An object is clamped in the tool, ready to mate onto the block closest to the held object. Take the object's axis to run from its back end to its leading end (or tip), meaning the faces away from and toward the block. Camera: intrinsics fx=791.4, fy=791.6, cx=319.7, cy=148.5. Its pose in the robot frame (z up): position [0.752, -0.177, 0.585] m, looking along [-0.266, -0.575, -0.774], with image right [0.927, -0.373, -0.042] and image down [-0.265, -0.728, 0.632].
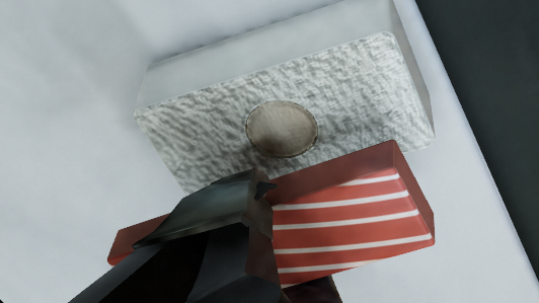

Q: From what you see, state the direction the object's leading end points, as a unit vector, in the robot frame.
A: [0.01, -0.02, -1.00]
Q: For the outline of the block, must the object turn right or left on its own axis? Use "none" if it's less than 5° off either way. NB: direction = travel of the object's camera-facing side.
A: none
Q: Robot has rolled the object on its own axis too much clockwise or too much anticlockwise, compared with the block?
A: anticlockwise
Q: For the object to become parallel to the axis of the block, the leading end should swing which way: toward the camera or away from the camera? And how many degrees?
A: toward, 0.7°
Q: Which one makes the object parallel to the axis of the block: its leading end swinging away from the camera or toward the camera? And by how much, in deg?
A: toward, 0.7°
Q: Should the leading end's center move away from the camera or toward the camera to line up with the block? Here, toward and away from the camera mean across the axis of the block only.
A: toward
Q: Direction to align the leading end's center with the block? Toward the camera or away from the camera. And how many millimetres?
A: toward, 10 mm
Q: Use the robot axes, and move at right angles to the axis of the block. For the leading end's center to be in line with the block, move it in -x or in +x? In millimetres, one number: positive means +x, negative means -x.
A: 5
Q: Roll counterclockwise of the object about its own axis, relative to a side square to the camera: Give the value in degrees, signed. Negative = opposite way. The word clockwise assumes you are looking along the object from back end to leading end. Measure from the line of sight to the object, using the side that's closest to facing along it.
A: 34.5
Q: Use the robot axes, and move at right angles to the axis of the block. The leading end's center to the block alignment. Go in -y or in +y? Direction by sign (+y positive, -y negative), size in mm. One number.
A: 9
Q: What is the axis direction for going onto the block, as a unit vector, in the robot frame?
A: [0.00, 0.00, -1.00]
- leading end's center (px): x=271, y=221
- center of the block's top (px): x=284, y=129
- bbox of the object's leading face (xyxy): [115, 136, 435, 292]
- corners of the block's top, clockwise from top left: x=129, y=112, x=390, y=28, x=437, y=146, x=197, y=212
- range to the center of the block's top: 20.6 cm
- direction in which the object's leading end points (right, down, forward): [0.06, -0.62, 0.78]
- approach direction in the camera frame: [0.04, -0.63, 0.77]
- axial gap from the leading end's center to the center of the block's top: 24 mm
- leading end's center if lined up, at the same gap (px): x=276, y=192
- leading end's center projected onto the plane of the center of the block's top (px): x=279, y=158
